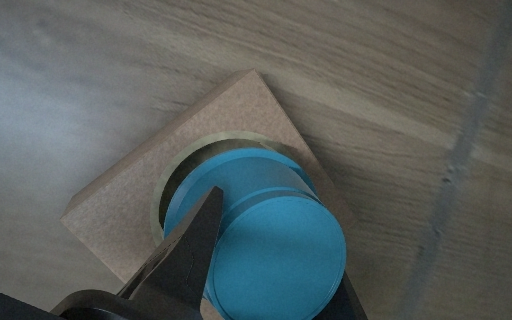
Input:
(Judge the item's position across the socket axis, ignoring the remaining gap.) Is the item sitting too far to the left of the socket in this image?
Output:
Yes
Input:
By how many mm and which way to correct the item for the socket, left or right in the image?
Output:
1.0 mm right
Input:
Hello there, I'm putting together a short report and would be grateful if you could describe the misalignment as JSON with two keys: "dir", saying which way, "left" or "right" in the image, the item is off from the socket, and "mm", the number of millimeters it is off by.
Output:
{"dir": "left", "mm": 1.0}
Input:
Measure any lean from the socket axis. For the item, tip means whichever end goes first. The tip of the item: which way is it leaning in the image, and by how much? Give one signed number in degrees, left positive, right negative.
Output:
2°
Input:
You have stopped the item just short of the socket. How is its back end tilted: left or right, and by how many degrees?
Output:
Right, 2°
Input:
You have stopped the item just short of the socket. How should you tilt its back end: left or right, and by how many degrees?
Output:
Left, 2°
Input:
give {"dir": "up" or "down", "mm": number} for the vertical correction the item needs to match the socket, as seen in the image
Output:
{"dir": "down", "mm": 1.0}
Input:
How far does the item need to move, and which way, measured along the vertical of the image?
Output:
1.0 mm toward the bottom
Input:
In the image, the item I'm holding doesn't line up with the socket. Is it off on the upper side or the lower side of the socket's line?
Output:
upper
